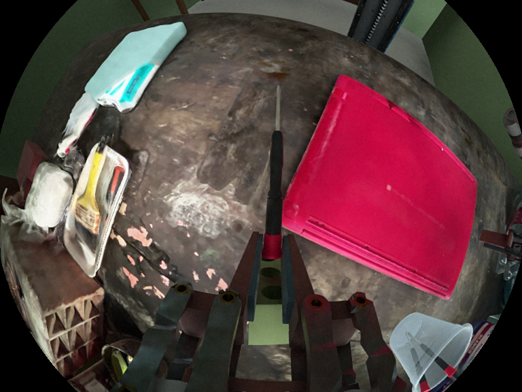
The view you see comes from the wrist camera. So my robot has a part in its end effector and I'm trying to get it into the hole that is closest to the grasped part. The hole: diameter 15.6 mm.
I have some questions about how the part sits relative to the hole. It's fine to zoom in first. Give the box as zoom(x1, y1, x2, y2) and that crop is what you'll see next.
zoom(210, 160, 350, 300)
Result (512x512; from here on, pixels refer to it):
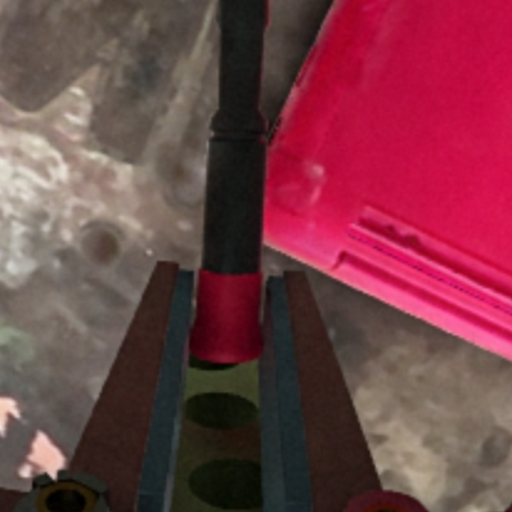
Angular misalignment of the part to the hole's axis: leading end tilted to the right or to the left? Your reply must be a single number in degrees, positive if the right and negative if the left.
0.8
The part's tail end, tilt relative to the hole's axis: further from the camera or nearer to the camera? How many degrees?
6.7 degrees further
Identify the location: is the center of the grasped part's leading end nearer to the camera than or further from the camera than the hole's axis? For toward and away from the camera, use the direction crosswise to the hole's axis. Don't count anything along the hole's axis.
Nearer
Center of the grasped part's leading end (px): [225, 351]
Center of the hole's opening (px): [219, 409]
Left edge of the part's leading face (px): [186, 348]
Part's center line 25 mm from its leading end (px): [233, 218]
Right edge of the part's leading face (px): [264, 353]
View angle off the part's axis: 71.8 degrees
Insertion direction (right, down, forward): [-0.05, 0.99, 0.11]
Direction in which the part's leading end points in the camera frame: [-0.05, 1.00, 0.00]
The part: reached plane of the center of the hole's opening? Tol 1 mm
No
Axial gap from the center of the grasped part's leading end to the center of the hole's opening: 17.2 mm
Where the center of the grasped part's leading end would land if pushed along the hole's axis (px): [219, 429]
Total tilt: 6.8 degrees
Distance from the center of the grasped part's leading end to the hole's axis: 7.7 mm
